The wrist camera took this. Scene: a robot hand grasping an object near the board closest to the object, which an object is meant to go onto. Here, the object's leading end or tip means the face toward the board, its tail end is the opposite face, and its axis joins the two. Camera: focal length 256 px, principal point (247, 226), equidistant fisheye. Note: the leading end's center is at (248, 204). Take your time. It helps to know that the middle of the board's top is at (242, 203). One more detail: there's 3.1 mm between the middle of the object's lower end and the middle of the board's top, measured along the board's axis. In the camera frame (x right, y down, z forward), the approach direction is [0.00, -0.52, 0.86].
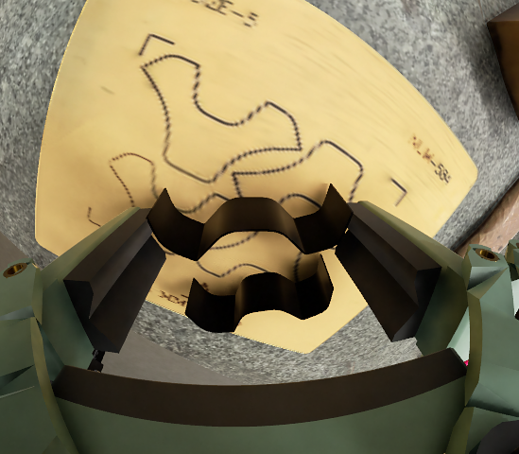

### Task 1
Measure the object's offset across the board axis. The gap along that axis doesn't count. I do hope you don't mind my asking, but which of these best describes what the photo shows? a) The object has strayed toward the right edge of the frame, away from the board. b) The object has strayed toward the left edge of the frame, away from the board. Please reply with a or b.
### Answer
a
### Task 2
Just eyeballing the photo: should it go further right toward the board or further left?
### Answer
It should go further left.
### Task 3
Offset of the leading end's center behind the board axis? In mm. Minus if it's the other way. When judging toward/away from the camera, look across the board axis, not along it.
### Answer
-1
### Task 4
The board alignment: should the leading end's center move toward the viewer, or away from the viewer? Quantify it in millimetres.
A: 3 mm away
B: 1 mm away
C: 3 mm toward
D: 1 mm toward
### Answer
B
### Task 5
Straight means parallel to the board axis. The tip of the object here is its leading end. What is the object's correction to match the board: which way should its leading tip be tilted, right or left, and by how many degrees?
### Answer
Right, 2 degrees
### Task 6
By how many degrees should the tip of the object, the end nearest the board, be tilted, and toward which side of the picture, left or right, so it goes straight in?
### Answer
2° to the right
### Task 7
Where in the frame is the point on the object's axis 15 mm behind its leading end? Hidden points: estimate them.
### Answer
(250, 223)
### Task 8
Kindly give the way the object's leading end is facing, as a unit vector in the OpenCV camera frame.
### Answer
[-0.02, -0.53, 0.85]
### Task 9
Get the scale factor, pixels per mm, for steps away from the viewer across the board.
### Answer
2.1
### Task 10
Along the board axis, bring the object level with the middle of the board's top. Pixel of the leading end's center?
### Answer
(248, 201)
